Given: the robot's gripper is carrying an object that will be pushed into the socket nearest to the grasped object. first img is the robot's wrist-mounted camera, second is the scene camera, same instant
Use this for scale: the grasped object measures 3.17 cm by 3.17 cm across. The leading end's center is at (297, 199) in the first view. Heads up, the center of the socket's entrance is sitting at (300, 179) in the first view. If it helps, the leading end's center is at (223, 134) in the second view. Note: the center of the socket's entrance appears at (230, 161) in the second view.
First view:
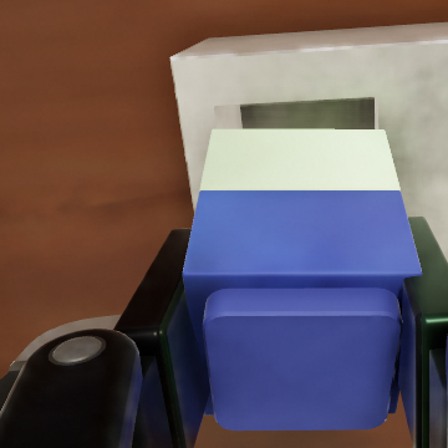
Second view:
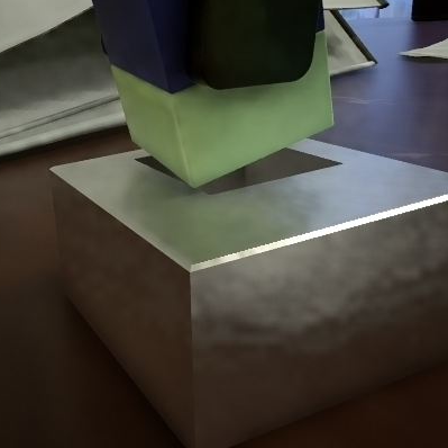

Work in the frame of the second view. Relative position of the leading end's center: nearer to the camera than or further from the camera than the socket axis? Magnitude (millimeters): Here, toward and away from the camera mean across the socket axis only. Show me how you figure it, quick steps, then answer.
The second view: leading end at (223, 134), socket at (230, 161)
The first view: leading end at (297, 199), socket at (300, 179)
Let g be the gap along the axis, d the offset away from the second view's camera, and s the offset to the right in the second view
s ≈ -1.6 mm
In the second view it looks 5.9 mm out along the axis: 0.96 g + 0.28 d = 5.9
In the first view it looks 0.4 mm across the axis (right is positive): -0.95 d + 0.3 s = 0.4
Solving: g = 6.4 mm, d = -0.9 mm
Answer: Nearer, 0.9 mm
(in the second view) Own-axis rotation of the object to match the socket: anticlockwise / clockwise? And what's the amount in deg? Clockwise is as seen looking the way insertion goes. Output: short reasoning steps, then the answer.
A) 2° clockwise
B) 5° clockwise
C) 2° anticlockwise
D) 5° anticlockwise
Across its leading end, its midline runs from (159, 162) to (285, 107)
Matched to the socket, that would run from (162, 164) to (281, 105)
So it's rolled about 5° clockwise
Answer: D
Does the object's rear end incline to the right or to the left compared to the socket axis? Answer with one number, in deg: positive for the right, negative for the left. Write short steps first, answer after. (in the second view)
Leading end at (223, 134)
10 mm back along its center line: (214, 92)
If it were straight, that would be at (222, 88)
The difference has a component of 7.9 px to the left
At about 4.86 px/mm, that's 7.9 / 4.86 = 1.6 mm
Its rear end leans asin(1.6 / 10) = 9° that way, so its leading end points to the right
Answer: -9
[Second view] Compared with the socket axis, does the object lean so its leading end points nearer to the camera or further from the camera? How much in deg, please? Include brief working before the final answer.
Leading end at (223, 134)
10 mm back along its center line: (214, 92)
If it were straight, that would be at (222, 88)
The difference has a component of 1.6 px nearer to the camera
At about 0.77 px/mm, that's 1.6 / 0.77 = 2.1 mm
Its rear end leans asin(2.1 / 10) = 12° that way, so its leading end points further from the camera
Answer: Further, 12°
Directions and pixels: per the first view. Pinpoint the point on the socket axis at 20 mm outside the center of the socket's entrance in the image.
(291, 216)
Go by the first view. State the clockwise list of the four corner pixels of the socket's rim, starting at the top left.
(213, 105), (377, 96), (380, 248), (232, 252)
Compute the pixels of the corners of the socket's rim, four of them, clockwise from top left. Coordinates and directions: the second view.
(133, 159), (245, 136), (344, 163), (210, 195)
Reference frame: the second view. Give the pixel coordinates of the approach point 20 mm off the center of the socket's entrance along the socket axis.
(230, 70)
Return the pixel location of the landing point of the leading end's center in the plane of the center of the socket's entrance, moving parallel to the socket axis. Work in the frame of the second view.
(223, 162)
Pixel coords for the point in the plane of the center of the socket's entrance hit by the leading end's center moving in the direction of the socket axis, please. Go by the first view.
(300, 188)
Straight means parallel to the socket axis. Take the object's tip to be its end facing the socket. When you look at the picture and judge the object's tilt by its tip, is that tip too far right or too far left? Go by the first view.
The tip is too far left.
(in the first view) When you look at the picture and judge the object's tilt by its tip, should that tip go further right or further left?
The tip should go further right.
